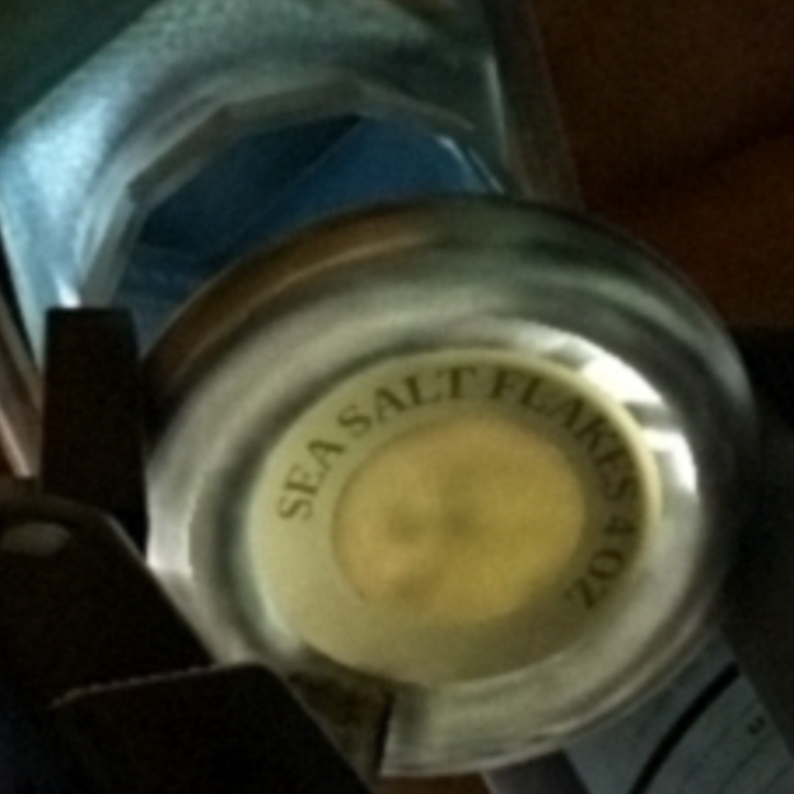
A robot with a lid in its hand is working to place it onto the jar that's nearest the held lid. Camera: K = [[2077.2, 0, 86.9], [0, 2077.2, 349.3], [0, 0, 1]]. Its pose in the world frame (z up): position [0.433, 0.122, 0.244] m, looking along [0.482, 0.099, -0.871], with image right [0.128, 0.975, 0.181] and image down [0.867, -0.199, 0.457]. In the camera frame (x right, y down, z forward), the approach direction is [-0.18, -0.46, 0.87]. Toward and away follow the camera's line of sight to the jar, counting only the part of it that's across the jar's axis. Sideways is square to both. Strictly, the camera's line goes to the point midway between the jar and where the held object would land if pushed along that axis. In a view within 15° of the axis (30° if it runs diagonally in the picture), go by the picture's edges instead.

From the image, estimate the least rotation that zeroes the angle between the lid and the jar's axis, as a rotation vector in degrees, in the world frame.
[-9, -1, 0]
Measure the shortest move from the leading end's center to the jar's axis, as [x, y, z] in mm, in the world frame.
[-0.2, -0.4, 0.0]
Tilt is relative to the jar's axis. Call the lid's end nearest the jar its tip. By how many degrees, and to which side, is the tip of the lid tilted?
9° to the right
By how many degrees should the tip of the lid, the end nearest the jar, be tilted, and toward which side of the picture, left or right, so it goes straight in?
9° to the left
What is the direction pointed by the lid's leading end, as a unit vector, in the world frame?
[-0.02, 0.16, -0.99]
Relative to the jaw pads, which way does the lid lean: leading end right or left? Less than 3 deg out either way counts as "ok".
ok
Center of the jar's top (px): (323,323)
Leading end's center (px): (427,481)
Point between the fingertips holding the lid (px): (401,415)
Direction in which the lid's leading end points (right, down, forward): [-0.02, -0.50, 0.87]
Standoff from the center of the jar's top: 27 mm
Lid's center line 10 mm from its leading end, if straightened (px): (471,551)
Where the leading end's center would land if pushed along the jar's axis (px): (327,323)
